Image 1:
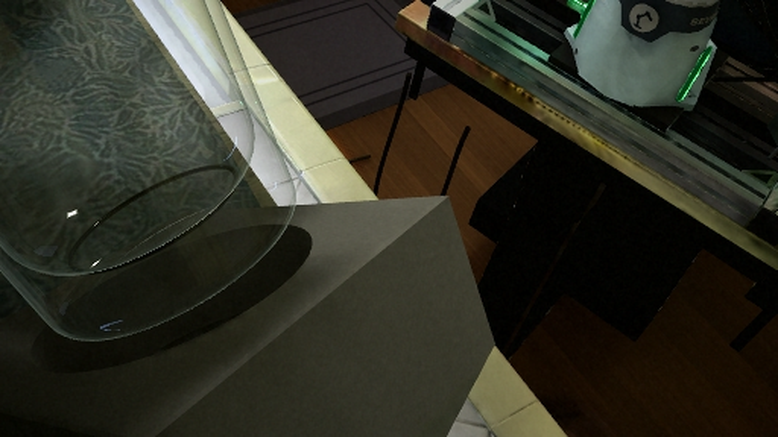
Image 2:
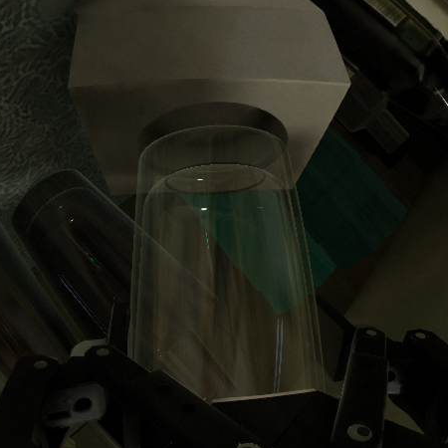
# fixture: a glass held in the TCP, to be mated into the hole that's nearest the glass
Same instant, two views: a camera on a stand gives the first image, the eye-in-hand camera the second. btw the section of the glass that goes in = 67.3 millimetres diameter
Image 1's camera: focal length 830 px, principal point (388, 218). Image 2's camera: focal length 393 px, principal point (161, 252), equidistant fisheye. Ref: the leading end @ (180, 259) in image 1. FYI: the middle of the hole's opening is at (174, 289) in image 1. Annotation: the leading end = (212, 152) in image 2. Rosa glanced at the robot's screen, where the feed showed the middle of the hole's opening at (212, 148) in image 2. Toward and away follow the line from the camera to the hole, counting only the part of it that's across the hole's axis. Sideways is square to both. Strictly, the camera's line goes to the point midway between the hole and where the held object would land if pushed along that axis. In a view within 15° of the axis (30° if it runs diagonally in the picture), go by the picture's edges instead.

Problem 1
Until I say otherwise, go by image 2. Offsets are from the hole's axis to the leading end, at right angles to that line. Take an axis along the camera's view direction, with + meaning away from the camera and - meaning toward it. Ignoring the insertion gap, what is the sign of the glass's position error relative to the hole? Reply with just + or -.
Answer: -

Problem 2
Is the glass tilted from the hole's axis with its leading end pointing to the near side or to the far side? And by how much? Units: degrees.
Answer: near side, 9°

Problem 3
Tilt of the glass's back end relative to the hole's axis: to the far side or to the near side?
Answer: far side
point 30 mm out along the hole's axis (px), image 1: (122, 172)
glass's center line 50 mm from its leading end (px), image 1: (63, 70)
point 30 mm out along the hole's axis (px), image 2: (217, 210)
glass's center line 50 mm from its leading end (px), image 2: (221, 269)
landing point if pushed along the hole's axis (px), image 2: (212, 142)
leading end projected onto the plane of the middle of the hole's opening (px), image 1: (189, 278)

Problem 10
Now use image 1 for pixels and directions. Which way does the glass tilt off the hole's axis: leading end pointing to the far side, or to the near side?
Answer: far side

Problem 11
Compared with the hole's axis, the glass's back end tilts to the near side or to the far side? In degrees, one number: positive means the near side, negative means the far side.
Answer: +5
